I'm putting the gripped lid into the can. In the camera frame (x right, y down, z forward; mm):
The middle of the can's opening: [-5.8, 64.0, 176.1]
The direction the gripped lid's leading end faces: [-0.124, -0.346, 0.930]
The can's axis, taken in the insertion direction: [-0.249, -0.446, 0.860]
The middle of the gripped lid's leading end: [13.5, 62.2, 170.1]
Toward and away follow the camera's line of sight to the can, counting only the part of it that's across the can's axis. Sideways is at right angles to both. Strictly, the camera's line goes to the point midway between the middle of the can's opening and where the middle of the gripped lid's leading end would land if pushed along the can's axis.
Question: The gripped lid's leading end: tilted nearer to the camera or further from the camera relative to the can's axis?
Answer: Further
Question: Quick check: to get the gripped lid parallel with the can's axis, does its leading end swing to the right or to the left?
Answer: Left
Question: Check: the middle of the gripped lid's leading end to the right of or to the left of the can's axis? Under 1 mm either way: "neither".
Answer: Right
